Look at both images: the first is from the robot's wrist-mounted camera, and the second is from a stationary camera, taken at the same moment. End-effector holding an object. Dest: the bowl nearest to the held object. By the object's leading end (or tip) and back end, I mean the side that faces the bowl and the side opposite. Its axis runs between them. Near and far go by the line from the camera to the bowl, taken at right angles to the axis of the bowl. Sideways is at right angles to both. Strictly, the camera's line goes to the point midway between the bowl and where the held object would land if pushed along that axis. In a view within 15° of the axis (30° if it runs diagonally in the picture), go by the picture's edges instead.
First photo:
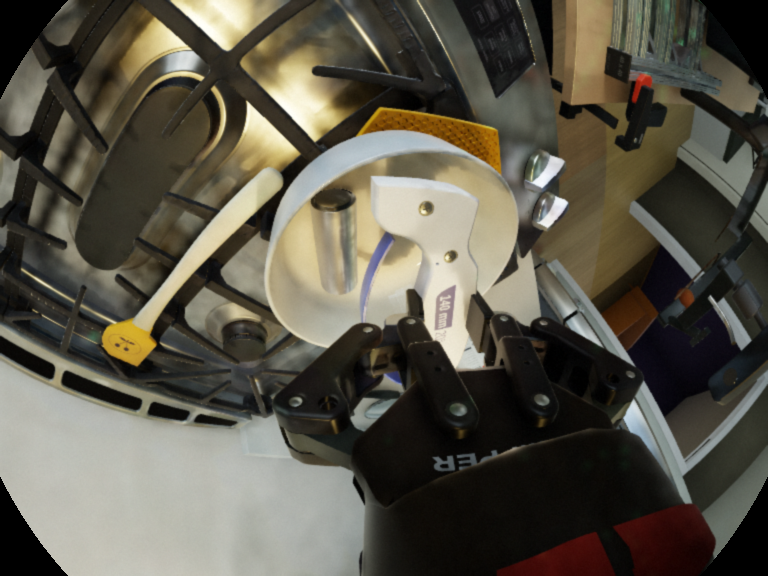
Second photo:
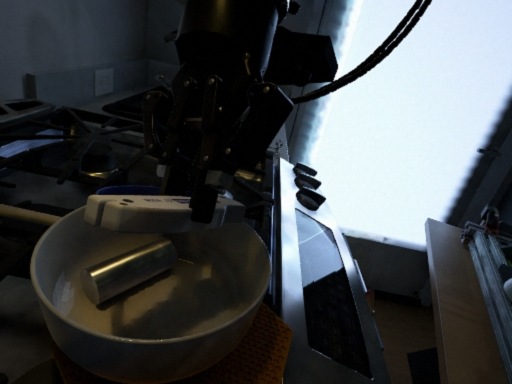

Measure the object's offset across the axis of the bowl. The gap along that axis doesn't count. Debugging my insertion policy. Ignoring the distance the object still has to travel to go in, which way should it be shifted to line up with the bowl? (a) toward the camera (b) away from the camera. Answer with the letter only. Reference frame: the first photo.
b
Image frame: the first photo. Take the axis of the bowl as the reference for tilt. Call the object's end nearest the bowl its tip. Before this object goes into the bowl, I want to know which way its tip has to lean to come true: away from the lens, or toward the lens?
Toward the lens
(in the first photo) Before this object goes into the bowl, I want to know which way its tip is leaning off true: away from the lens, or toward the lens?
Away from the lens
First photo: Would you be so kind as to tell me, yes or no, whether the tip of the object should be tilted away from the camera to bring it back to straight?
No
